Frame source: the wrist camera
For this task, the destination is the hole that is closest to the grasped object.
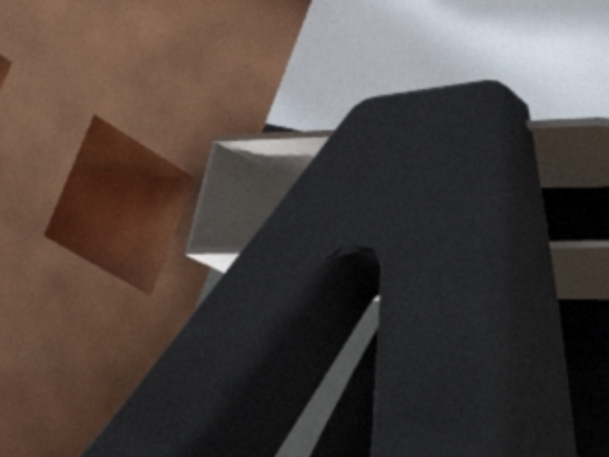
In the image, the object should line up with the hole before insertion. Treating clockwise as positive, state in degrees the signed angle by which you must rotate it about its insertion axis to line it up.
+5°
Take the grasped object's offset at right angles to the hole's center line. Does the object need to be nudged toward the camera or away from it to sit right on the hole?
Toward it
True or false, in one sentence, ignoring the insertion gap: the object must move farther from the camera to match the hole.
False, it must not move farther from the camera.
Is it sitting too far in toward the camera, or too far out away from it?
Too far out away from it
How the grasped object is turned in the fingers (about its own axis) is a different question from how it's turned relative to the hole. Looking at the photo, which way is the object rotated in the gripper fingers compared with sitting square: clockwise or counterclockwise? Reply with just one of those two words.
counterclockwise
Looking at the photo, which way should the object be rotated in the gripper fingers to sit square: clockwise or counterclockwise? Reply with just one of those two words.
clockwise
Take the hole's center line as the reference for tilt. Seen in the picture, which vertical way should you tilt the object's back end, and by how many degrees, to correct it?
Down, 4°
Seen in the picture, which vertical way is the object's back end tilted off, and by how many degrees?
Up, 4°
